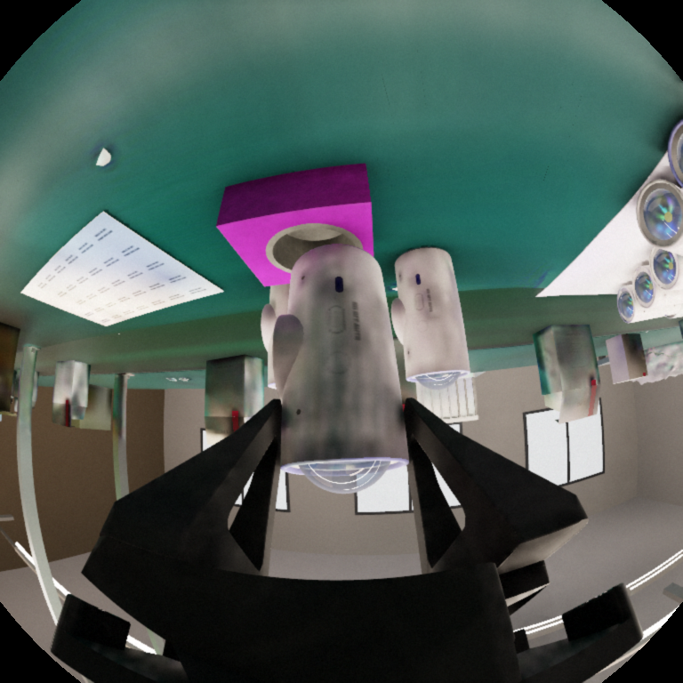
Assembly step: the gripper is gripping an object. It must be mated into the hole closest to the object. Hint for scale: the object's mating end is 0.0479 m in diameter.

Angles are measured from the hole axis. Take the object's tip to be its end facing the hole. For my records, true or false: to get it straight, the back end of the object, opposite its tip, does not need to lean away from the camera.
False
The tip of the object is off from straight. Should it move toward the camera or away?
toward
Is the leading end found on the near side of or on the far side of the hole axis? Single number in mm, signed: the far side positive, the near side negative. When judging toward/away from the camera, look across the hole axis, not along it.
-8.3
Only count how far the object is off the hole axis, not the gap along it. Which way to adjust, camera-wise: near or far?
Far.
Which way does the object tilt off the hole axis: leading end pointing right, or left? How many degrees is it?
0.4 deg right
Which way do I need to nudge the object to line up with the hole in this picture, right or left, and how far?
Left, 11.9 mm
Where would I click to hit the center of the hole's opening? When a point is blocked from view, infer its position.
[314, 253]
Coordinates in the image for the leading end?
[336, 277]
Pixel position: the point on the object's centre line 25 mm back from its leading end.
[337, 315]
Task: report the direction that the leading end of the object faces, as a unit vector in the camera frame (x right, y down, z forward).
[-0.04, -0.85, 0.52]
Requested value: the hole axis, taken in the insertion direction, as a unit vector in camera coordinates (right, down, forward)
[-0.04, -0.96, 0.27]
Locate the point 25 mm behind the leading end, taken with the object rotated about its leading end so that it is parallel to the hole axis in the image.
[337, 321]
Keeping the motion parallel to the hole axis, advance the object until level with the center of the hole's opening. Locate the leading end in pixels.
[335, 244]
